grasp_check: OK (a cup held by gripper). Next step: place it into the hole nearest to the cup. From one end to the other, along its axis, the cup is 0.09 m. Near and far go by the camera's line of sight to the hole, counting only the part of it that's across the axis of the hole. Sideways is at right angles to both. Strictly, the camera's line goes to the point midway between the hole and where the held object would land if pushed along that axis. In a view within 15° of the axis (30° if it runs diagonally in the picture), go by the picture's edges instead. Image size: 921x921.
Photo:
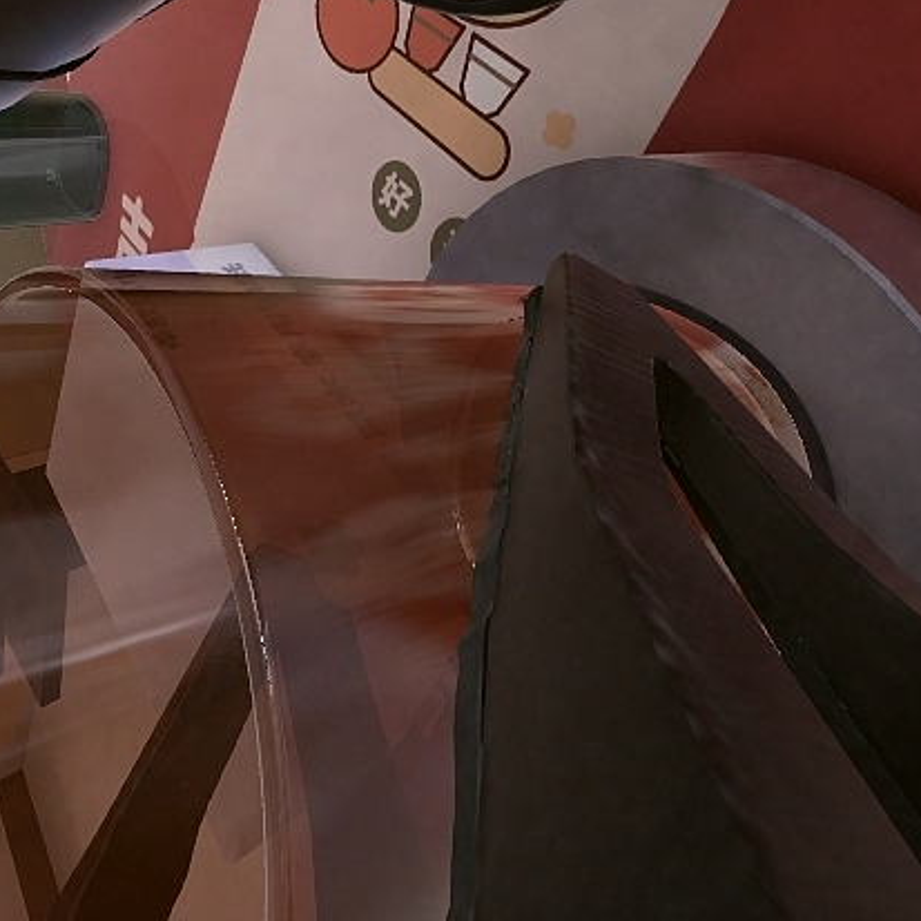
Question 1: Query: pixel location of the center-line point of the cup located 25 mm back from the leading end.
(513, 518)
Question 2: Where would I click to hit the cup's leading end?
(606, 486)
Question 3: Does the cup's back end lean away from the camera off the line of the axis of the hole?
no
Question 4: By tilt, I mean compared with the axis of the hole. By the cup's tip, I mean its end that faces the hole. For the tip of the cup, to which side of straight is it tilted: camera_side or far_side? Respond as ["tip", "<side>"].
["tip", "far_side"]
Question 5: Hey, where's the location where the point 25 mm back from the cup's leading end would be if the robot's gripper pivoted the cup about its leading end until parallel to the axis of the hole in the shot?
(510, 542)
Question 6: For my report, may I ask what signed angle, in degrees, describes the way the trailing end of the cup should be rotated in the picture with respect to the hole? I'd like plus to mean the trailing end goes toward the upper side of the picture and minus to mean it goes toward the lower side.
-5°
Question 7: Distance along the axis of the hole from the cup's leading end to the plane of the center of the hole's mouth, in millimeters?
4 mm
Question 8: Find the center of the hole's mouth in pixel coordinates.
(619, 478)
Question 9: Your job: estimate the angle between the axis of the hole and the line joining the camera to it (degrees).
38
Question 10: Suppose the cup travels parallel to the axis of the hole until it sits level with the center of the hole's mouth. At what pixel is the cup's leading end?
(619, 478)
